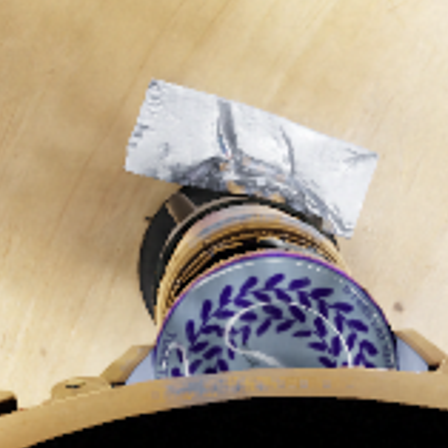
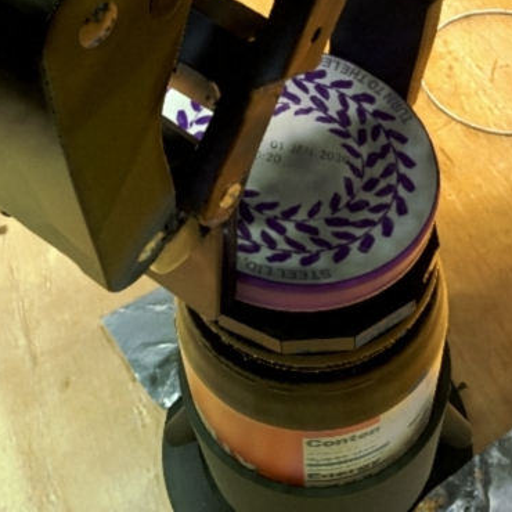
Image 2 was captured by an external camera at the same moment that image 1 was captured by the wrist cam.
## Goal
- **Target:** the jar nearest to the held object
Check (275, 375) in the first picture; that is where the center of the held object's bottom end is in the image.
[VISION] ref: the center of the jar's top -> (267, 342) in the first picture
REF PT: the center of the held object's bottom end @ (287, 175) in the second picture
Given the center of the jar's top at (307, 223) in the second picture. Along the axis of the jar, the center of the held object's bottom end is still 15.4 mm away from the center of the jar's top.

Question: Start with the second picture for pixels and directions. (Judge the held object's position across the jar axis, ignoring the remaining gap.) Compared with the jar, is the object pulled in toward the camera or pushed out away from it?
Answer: Pushed out
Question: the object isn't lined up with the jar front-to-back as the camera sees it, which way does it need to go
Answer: forward, toward the camera
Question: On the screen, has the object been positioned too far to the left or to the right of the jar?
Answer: It has been positioned too far to the left.
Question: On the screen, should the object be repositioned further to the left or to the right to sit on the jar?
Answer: It should be repositioned further to the right.
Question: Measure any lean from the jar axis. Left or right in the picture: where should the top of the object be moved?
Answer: Left
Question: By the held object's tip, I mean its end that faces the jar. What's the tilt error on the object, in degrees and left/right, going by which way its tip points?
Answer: 10° left
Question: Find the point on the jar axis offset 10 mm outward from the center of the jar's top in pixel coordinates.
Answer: (306, 198)
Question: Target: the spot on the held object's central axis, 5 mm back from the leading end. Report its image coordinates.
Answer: (290, 161)
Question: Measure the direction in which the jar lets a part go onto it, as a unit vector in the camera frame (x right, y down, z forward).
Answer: [0.06, 0.66, 0.75]
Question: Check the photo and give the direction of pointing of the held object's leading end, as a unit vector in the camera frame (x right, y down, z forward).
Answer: [-0.11, 0.63, 0.77]
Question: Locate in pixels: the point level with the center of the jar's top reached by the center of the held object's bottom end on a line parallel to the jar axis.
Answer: (289, 214)
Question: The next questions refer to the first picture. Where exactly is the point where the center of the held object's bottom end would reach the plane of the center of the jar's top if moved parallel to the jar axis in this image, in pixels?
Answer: (269, 357)
